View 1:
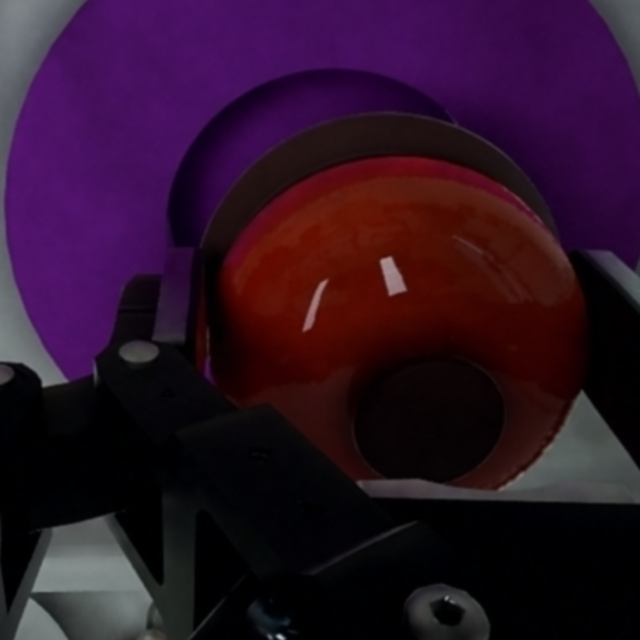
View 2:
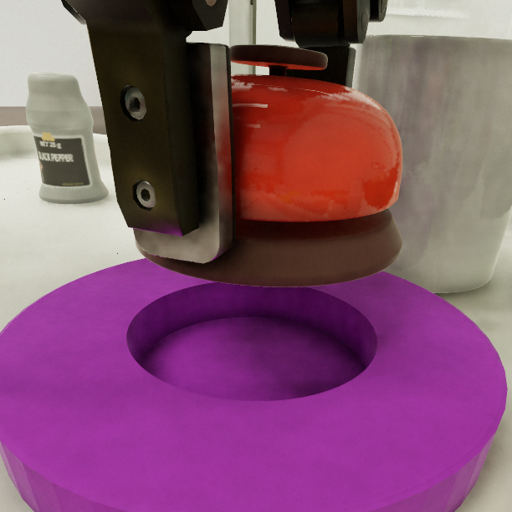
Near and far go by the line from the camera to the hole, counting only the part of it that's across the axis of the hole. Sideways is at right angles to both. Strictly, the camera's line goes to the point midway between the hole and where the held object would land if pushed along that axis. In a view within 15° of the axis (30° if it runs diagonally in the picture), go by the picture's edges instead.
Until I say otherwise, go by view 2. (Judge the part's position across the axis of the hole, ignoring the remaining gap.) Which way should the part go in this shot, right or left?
It should go left.
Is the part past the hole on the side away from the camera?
Yes
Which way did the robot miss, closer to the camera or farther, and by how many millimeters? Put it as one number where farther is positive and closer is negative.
+4.8 mm
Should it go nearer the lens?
Yes
